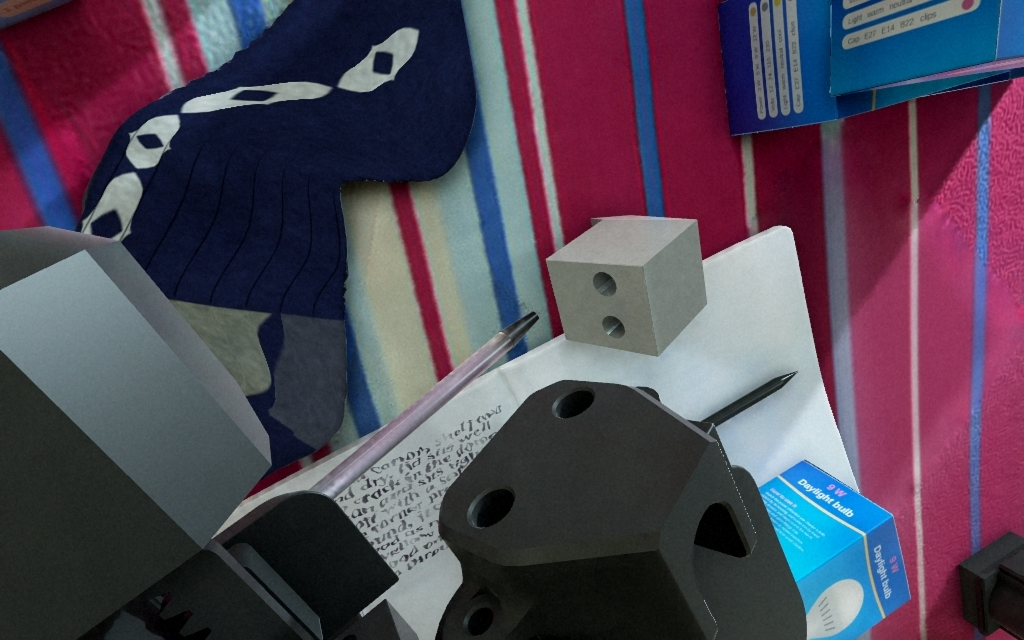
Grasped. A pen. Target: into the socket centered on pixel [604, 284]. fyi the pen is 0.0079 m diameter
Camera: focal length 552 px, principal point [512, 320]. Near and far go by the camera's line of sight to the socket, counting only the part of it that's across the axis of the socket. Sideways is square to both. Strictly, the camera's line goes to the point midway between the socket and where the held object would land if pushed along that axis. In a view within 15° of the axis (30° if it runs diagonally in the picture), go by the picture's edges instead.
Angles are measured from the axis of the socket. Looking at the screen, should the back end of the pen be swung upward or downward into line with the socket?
upward
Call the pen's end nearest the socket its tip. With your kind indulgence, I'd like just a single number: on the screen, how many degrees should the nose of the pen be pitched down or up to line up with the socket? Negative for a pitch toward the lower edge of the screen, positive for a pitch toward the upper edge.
-2°
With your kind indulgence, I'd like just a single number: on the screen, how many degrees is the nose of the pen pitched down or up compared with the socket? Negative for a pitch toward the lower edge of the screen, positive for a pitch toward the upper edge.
+2°
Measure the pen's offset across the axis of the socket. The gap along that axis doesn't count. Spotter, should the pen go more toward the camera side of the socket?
Yes
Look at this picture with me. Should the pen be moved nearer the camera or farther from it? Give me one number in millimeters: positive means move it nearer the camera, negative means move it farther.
+2.3 mm
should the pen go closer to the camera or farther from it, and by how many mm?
closer to the camera, 2.3 mm
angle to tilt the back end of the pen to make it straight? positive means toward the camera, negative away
+11°
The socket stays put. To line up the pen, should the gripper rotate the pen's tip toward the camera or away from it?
Rotate the tip 11° away from the camera.
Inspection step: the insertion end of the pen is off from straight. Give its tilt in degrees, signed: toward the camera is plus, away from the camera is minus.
11°
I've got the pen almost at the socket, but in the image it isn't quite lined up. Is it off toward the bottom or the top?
top
